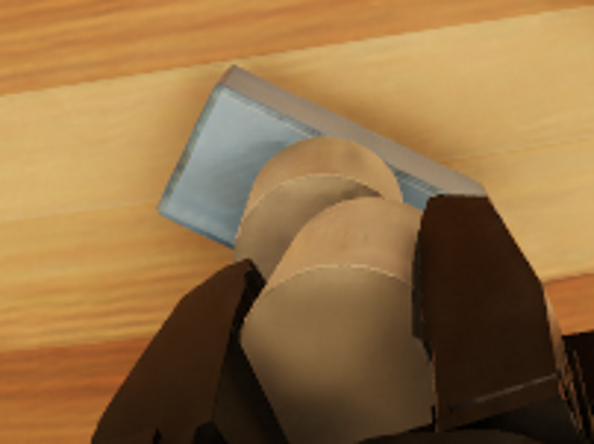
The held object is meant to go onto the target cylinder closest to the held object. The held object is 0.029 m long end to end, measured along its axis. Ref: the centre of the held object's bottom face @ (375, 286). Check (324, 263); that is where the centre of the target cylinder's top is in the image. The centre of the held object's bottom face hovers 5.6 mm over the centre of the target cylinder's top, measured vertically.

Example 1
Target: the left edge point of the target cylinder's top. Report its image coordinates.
(232, 266)
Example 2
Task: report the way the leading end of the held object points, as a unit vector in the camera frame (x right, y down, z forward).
[0.14, -0.14, 0.98]
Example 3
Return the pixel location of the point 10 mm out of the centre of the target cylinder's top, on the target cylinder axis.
(323, 285)
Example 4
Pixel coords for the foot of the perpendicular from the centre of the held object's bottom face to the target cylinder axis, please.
(323, 275)
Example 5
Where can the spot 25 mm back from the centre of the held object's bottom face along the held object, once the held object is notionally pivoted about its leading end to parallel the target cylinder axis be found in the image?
(383, 354)
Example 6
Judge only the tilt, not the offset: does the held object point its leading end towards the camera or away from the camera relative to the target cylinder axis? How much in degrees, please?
Towards, 1 deg
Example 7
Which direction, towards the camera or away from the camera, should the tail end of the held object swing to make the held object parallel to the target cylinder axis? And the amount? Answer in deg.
Towards, 1 deg
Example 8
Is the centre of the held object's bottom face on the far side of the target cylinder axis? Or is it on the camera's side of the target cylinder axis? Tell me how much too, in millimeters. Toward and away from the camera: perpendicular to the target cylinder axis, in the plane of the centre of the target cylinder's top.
Far side, 2 mm
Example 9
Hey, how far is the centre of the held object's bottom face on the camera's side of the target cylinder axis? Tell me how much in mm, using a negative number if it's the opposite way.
-2
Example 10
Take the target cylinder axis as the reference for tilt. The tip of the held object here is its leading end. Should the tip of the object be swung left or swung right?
It should be swung left.
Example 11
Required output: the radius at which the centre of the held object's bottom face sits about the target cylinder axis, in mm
8 mm
